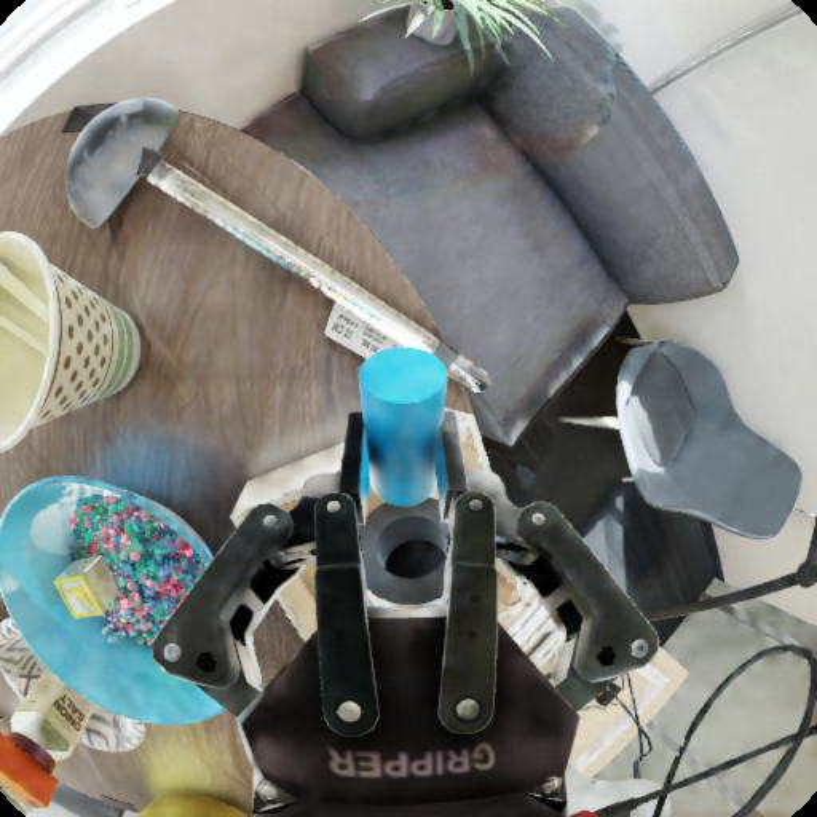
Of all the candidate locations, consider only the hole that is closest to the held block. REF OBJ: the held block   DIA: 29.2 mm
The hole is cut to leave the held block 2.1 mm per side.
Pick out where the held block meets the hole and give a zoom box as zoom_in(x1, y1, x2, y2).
zoom_in(240, 300, 600, 660)
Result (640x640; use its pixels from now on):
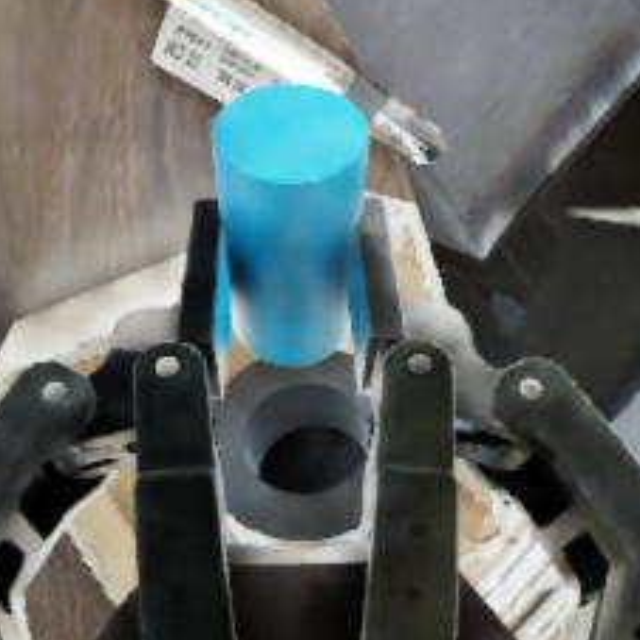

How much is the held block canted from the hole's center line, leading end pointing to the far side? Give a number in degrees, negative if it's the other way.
2

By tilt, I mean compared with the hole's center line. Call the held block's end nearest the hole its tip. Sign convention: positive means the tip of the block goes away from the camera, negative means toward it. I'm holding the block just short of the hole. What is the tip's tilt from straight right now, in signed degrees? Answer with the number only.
2

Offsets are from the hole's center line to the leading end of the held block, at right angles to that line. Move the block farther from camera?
No

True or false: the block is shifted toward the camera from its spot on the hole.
False

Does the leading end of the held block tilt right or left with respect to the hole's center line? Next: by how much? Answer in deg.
left, 6 deg
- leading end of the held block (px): [291, 317]
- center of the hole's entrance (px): [305, 436]
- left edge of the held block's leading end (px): [233, 326]
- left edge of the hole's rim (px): [243, 449]
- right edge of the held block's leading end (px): [349, 309]
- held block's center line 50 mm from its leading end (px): [290, 166]
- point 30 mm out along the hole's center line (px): [291, 379]
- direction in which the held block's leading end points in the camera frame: [0.00, 0.72, 0.69]
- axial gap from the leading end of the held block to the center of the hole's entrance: 29.5 mm
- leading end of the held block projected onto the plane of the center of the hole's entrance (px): [304, 379]
